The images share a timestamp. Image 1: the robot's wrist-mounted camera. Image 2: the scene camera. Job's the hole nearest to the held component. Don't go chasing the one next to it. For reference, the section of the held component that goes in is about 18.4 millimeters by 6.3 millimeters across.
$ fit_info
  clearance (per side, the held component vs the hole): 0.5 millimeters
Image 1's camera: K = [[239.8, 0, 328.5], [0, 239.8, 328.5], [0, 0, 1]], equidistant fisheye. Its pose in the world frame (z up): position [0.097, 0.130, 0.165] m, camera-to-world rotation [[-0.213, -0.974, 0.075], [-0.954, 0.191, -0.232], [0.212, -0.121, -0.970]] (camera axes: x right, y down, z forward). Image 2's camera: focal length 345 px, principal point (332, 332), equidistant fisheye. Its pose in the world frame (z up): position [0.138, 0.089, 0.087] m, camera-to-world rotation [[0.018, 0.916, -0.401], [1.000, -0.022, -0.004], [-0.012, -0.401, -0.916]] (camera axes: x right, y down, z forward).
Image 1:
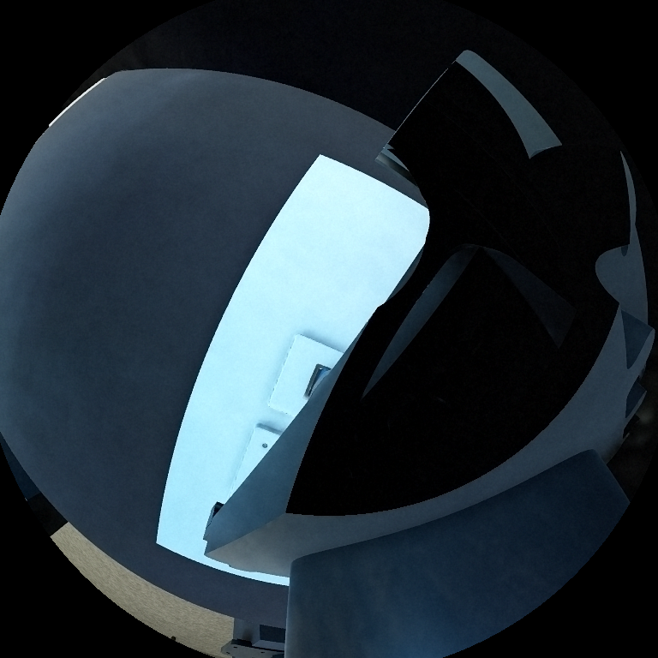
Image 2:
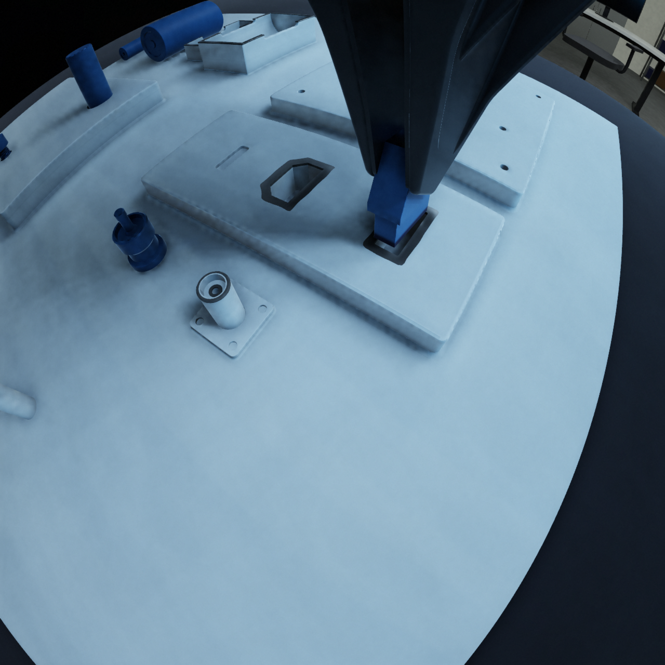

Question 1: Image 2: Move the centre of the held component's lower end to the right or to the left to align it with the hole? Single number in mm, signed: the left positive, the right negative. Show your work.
Leading end at (401, 222), hole at (402, 227)
Gap along the axis ≈ 1.5 mm
Pushed straight in, it lands at (400, 226)
Its miss has a component of 1.7 px to the left
Scale that way ≈ 3.63 px/mm
Offset = 1.7 / 3.63 = 0.5 mm
Answer: -0.5

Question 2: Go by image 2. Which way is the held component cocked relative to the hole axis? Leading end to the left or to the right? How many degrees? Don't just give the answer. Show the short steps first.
Leading end at (401, 222)
10 mm back along its center line: (405, 194)
If it were straight, that would be at (407, 197)
The difference has a component of 2.7 px to the left
At about 3.99 px/mm, that's 2.7 / 3.99 = 0.7 mm
Its back end leans asin(0.7 / 10) = 4° that way, so its leading end points to the right
Answer: right, 4°

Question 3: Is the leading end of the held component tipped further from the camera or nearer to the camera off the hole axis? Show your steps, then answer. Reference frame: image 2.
If it were straight, the held component would be seen about 43° from end-on
It's seen about 47° from end-on
Its back end leans 47 - 43 = 4° further from the camera, so its leading end points nearer to the camera
Answer: nearer

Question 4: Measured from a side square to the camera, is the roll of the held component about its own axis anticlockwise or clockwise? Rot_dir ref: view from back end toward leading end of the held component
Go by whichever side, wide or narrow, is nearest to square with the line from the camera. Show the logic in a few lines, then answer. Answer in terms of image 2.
Across its leading end, its midline runs from (391, 218) to (411, 227)
Square to the camera, that would run from (390, 221) to (413, 224)
So it's rolled about 25° clockwise
Answer: clockwise
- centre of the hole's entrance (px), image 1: (318, 384)
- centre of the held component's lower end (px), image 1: (319, 384)
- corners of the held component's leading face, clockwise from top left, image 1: (321, 369), (330, 373), (317, 399), (308, 395)
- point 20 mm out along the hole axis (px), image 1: (324, 387)
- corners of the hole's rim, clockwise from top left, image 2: (406, 202), (428, 213), (397, 256), (373, 243)
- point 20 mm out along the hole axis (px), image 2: (414, 172)
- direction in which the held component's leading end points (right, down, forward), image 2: [0.06, 0.47, 0.88]
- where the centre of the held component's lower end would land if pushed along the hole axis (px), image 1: (319, 384)

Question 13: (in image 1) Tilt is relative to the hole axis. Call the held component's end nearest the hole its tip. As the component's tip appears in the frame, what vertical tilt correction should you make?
Tip tilted down

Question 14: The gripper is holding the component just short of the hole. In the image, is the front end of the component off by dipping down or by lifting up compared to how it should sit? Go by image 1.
up

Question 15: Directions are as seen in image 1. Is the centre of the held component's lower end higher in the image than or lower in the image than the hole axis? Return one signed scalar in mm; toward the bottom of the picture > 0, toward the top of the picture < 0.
0.2
